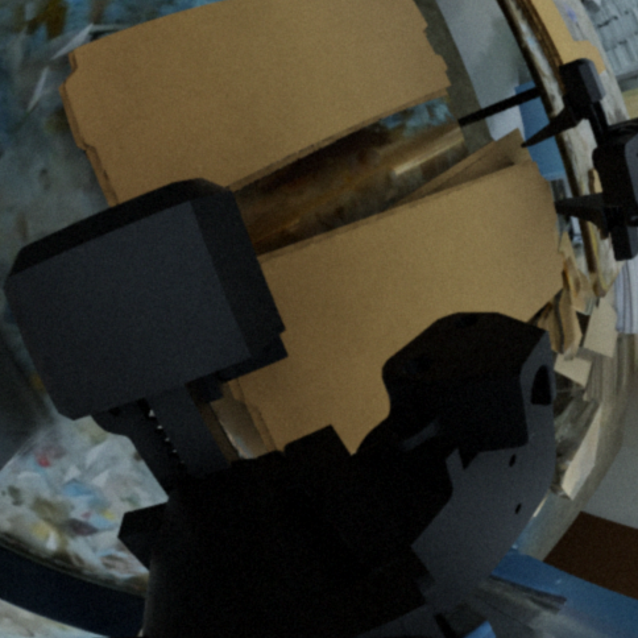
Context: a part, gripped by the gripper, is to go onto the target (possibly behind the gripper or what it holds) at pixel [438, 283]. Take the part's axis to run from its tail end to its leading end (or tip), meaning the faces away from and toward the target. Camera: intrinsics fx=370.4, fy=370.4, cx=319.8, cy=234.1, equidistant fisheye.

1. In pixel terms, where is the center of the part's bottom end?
x=450, y=284
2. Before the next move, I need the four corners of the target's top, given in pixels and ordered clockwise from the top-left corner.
x=206, y=335, x=505, y=141, x=543, y=252, x=312, y=484
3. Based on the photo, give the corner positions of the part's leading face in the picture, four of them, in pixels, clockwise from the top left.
x=187, y=281, x=534, y=157, x=562, y=279, x=275, y=482
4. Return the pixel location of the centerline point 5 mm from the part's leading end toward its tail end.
x=455, y=284
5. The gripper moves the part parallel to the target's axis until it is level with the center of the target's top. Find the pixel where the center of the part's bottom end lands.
x=428, y=283
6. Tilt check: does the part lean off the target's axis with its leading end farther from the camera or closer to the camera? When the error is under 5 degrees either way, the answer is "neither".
neither
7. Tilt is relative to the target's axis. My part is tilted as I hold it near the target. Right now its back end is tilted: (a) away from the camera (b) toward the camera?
b
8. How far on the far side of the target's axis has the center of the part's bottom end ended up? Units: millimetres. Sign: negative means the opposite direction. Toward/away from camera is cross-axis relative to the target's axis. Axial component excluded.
-10
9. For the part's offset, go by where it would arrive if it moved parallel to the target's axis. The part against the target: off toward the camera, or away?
toward the camera
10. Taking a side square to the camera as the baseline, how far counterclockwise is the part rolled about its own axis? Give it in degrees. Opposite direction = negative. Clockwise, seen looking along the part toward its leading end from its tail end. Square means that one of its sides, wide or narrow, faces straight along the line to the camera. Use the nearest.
23
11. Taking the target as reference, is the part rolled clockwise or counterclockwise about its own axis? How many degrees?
10 degrees clockwise
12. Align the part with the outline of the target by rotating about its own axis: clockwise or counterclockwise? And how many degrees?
10 degrees counterclockwise
